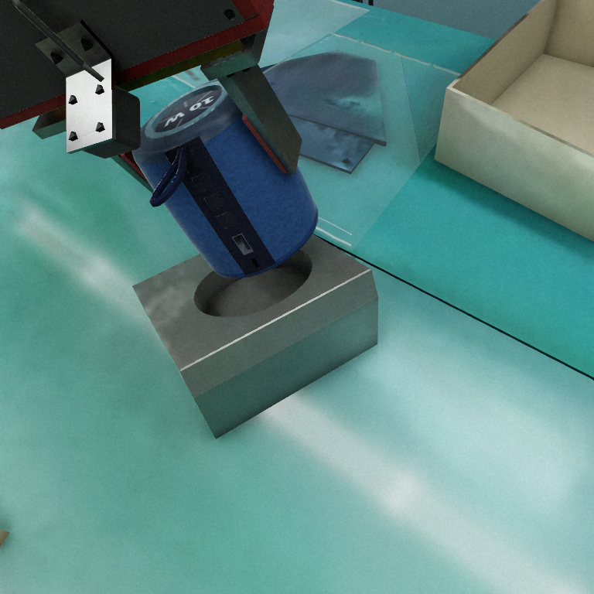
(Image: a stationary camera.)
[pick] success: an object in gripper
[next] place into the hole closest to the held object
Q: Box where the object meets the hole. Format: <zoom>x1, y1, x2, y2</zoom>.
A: <zoom>90, 40, 450, 400</zoom>
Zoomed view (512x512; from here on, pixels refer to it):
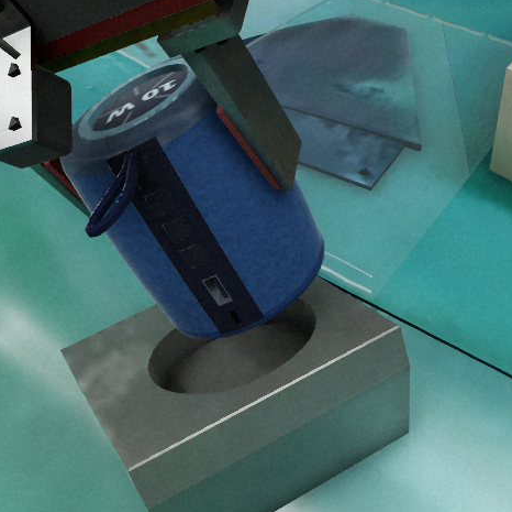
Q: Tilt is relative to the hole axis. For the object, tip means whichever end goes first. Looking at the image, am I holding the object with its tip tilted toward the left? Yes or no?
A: No
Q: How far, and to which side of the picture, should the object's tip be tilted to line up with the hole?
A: 10.3° to the left
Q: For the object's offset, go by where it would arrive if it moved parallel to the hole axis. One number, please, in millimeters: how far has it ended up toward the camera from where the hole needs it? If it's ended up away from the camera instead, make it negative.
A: -10.3 mm
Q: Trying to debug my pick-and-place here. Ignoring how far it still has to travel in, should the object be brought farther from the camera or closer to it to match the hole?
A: Closer
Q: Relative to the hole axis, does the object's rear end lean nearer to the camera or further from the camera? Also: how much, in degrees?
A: 6.3° nearer
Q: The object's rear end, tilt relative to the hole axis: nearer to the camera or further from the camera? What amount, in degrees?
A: 6.3° nearer
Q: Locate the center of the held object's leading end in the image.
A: [247, 279]
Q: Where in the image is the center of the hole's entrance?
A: [231, 340]
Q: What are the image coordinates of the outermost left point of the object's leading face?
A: [172, 320]
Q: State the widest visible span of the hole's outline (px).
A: 176
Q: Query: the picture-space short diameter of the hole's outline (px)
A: 84
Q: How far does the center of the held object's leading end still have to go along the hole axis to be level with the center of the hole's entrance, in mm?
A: 19.7 mm
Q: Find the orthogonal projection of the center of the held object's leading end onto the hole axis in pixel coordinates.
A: [216, 301]
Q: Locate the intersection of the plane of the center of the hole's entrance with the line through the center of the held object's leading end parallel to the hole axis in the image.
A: [260, 318]
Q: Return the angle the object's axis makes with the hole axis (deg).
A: 12.1
